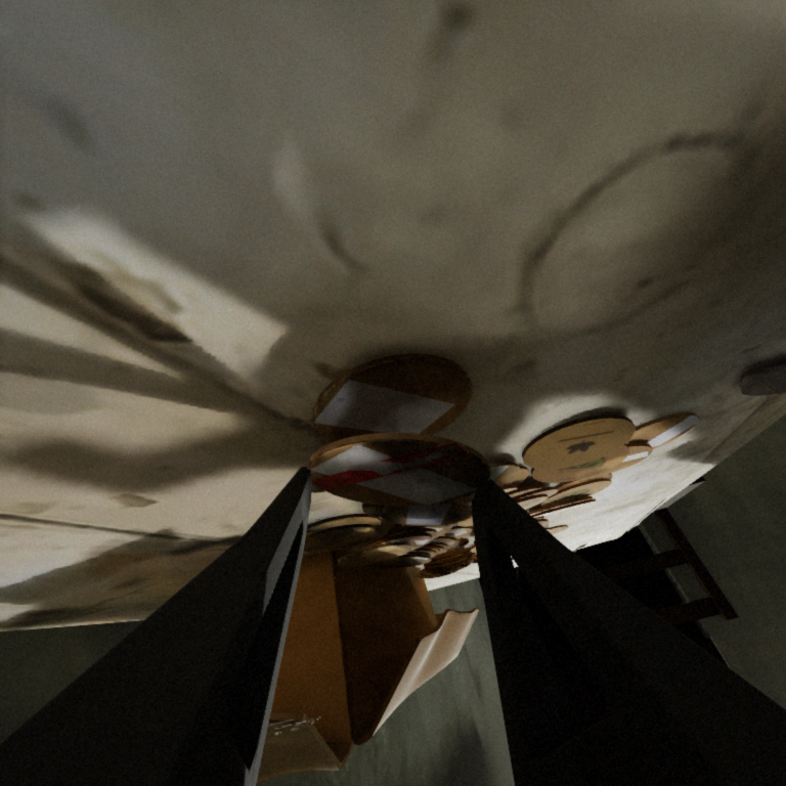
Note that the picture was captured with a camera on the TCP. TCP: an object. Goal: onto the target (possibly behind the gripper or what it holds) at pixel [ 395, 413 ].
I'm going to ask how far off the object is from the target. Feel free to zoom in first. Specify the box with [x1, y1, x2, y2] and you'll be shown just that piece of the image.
[210, 330, 500, 620]
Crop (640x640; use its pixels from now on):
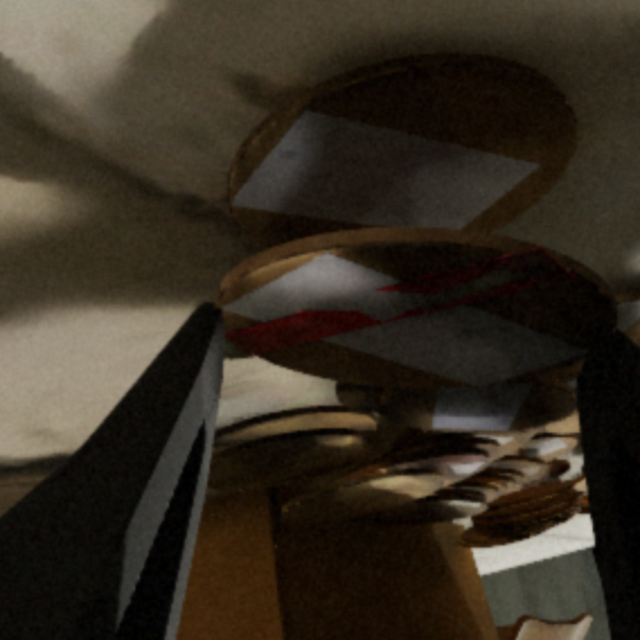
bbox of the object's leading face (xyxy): [218, 227, 616, 377]
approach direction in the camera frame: [-0.21, -0.80, 0.57]
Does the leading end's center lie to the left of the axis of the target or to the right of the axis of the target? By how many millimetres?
4 mm left
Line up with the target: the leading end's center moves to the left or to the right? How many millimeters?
4 mm right
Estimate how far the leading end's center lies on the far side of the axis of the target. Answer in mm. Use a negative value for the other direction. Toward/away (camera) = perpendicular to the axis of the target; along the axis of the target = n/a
1
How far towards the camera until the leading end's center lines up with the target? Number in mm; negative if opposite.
1
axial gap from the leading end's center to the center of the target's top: 21 mm
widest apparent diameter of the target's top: 357 px
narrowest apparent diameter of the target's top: 189 px
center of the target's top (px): (408, 184)
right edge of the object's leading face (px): (614, 314)
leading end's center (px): (415, 318)
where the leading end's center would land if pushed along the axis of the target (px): (385, 192)
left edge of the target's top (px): (235, 226)
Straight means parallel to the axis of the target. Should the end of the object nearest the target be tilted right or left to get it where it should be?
left
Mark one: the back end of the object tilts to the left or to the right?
left
